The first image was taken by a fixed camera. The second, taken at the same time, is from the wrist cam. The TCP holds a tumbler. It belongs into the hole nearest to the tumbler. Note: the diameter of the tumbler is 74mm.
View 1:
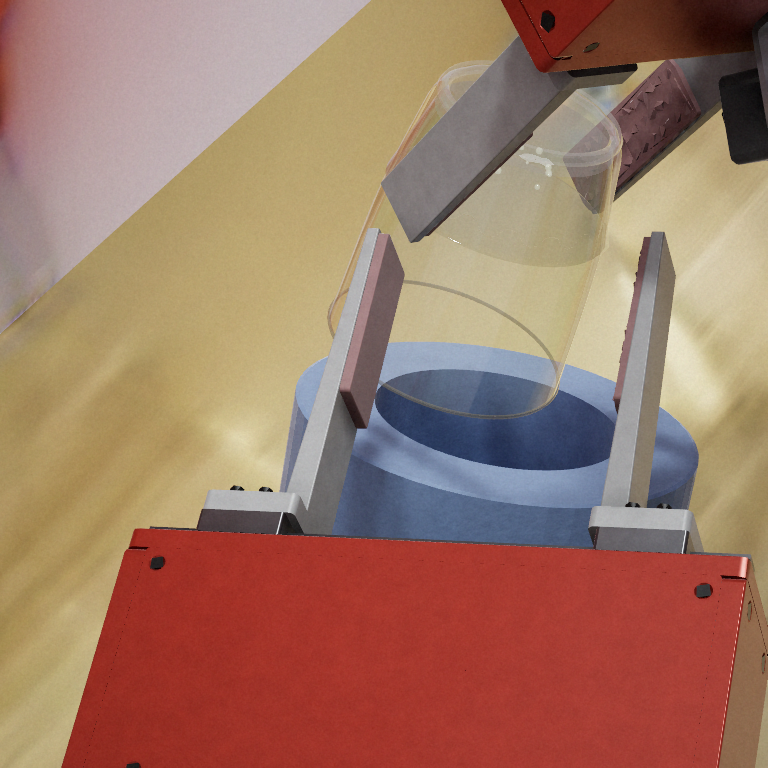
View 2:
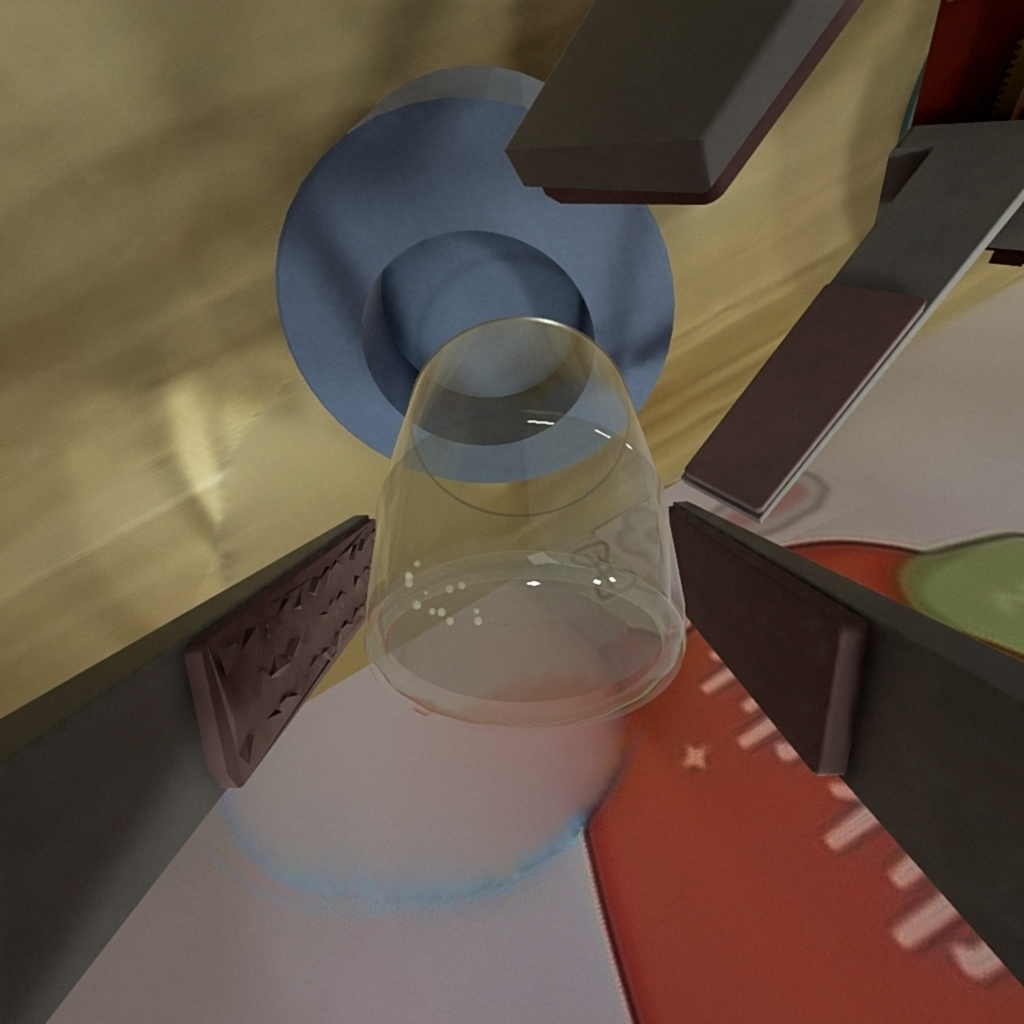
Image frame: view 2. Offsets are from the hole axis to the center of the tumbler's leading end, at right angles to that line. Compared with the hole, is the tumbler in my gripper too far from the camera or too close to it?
It's too far from the camera.
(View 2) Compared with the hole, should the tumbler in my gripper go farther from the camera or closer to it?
It should go closer to the camera.
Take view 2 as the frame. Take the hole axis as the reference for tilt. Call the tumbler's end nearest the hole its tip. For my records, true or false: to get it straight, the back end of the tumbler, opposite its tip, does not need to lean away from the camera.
False
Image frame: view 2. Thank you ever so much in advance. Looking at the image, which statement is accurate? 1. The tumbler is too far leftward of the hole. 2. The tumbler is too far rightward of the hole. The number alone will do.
2
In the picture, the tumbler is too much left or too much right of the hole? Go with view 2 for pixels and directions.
Too much right
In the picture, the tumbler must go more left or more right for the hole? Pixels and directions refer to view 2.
More left
